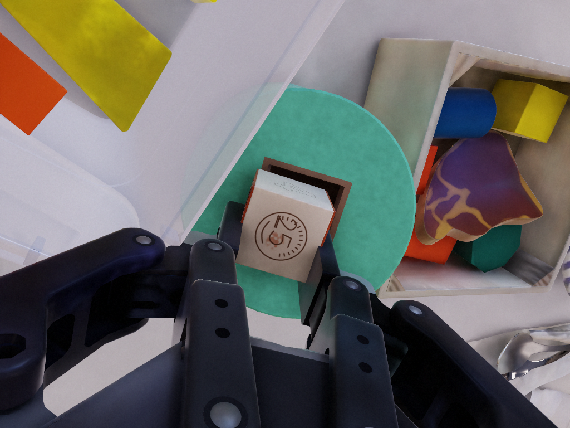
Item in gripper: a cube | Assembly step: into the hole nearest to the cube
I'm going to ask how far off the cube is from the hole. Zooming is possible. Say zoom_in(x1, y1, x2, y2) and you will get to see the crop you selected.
zoom_in(140, 110, 350, 320)
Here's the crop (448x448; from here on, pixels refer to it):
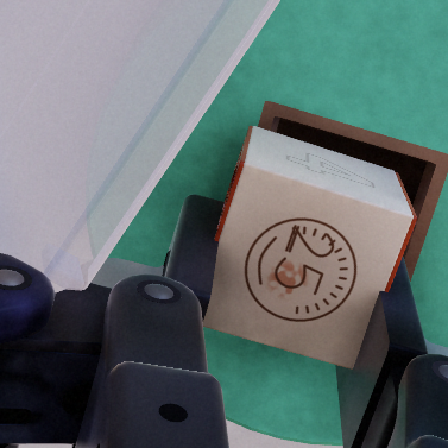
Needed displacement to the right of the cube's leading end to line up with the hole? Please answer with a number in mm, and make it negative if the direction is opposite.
6.0
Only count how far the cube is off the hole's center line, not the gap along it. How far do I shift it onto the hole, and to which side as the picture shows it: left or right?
6.0 mm to the right
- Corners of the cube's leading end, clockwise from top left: (248, 123), (398, 171), (348, 304), (204, 261)
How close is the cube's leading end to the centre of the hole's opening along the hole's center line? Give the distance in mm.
Can't tell exactly when looking along the axis: roughly 0 to 18 mm. A look from the side would help.
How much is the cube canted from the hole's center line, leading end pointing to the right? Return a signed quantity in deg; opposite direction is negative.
-5.7
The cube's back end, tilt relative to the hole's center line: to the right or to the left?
Right
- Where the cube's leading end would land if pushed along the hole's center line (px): (301, 214)
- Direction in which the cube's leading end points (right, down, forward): [-0.03, -0.30, 0.95]
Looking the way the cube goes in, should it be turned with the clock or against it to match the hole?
Against it
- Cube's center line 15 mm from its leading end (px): (301, 242)
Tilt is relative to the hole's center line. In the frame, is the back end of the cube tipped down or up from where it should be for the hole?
down
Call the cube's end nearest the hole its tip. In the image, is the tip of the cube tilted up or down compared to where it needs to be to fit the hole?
up
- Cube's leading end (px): (300, 216)
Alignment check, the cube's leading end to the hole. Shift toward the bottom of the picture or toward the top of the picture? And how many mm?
0.2 mm down
